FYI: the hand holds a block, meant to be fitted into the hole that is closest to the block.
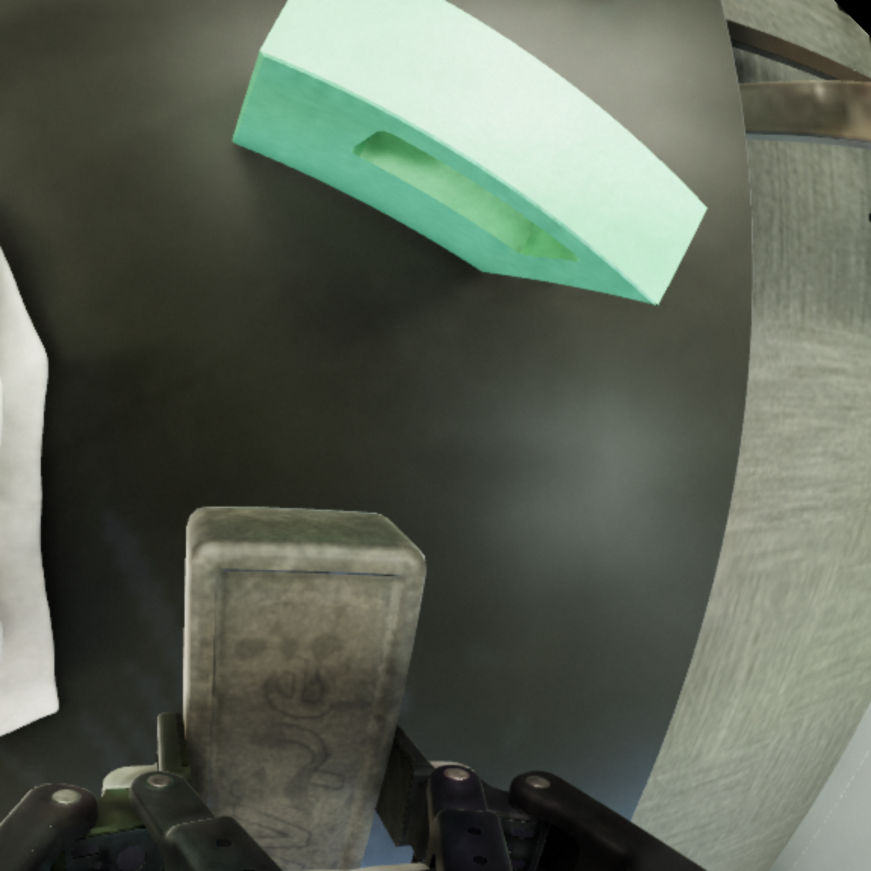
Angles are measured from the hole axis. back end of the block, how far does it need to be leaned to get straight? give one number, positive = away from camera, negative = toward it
+2°
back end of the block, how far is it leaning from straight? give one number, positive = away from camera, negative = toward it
-2°
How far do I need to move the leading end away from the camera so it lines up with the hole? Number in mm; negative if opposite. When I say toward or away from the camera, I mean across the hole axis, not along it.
24.3
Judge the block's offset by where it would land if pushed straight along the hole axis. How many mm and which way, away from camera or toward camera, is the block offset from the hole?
24.3 mm toward the camera.
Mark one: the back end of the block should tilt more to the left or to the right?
left
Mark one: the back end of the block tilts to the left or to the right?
right
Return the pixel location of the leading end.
(303, 521)
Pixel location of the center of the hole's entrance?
(463, 198)
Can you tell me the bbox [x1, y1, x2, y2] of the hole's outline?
[347, 128, 584, 262]
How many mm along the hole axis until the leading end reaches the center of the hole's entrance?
86.0 mm
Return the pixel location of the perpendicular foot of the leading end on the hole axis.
(307, 491)
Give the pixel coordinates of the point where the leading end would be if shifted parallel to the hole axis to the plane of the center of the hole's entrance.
(487, 178)
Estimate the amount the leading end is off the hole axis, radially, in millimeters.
24.5 mm
